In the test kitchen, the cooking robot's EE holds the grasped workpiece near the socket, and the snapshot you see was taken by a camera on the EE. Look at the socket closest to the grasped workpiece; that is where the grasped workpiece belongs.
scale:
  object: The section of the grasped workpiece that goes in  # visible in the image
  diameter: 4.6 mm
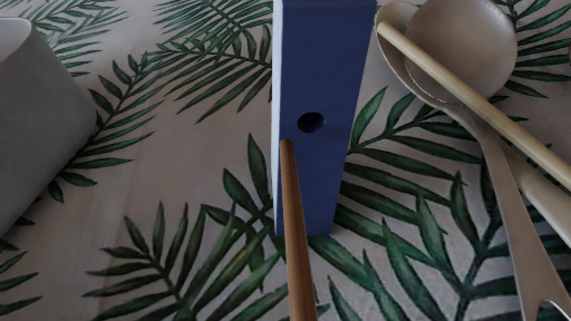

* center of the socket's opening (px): (311, 122)
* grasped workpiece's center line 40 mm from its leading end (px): (300, 285)
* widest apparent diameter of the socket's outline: 28 px
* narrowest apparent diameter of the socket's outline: 21 px
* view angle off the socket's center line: 42.7°
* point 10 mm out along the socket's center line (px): (315, 150)
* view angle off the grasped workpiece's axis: 45.2°
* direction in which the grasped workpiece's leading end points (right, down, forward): [-0.07, -0.74, 0.67]
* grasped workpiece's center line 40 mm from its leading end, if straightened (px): (300, 284)
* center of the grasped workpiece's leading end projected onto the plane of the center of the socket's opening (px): (285, 132)

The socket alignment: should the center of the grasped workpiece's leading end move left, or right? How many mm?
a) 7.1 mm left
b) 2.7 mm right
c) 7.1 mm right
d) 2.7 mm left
c

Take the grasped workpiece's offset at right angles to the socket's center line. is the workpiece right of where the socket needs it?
no

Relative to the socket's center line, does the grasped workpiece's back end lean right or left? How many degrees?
0.0°

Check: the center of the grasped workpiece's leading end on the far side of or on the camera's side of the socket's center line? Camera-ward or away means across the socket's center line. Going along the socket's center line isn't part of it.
far side

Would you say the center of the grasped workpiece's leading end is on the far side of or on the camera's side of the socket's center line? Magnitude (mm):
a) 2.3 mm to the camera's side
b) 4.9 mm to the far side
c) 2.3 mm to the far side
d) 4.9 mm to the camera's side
c
